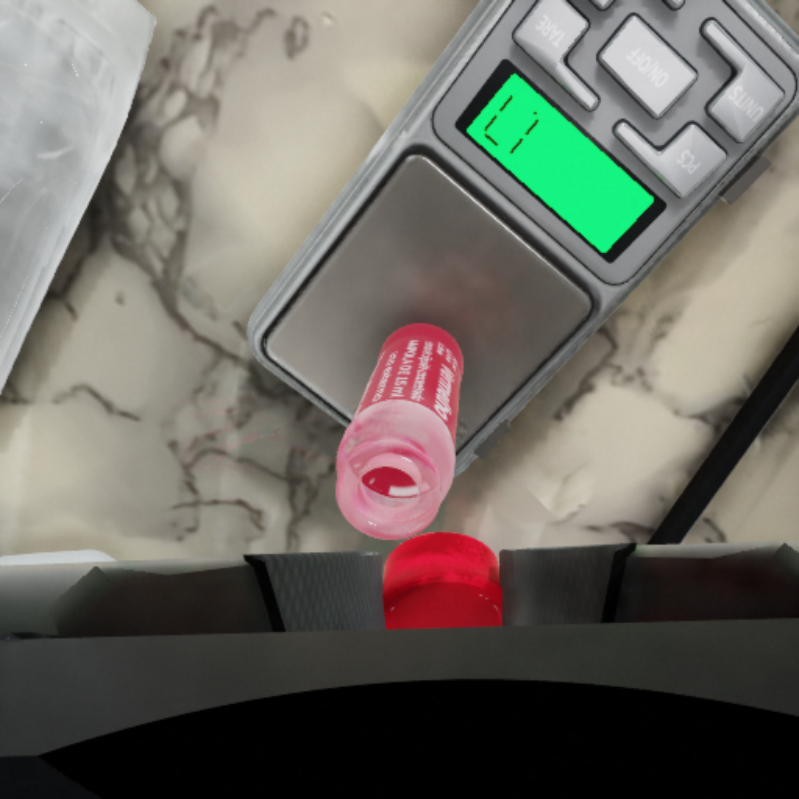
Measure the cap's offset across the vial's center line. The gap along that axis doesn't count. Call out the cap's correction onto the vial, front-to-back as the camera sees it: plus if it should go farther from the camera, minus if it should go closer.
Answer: -5.7 mm
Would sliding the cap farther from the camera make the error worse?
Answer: Yes
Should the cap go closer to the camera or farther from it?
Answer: Closer
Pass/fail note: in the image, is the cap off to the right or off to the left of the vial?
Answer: Off to the right
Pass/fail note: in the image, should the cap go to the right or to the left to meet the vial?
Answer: To the left
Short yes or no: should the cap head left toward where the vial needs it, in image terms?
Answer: Yes
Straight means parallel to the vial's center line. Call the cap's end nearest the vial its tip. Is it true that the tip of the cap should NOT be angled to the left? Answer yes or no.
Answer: yes
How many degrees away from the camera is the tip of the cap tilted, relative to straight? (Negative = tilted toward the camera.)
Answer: -15°
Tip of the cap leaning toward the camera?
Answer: Yes
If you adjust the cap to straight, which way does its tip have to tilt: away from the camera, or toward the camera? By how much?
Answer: Away from the camera, 15 degrees
